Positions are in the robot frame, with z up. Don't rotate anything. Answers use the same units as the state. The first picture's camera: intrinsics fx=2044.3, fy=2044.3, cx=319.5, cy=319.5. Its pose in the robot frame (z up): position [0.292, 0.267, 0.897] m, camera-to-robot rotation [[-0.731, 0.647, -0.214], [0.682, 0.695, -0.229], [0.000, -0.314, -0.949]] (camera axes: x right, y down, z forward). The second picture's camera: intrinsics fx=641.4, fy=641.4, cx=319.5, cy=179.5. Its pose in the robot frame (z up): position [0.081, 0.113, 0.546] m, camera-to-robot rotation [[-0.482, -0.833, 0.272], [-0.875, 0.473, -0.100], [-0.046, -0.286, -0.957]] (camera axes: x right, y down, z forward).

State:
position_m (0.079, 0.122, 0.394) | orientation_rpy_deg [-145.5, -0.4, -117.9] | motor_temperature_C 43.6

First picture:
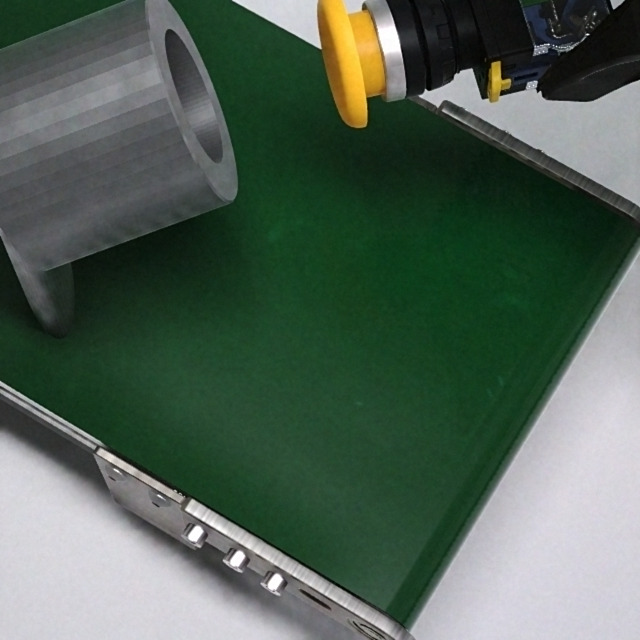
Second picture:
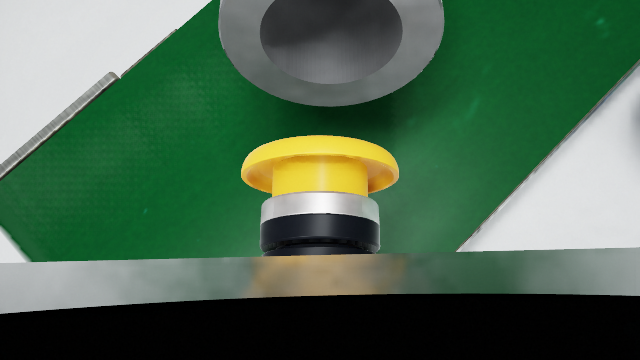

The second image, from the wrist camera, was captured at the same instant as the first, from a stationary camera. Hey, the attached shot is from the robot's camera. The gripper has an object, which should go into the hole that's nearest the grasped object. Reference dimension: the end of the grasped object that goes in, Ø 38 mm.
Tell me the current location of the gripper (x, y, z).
(0.079, 0.122, 0.394)
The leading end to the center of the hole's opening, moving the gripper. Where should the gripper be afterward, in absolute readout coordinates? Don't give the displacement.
(0.110, 0.102, 0.386)
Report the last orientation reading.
[-145.5, -0.4, -117.9]
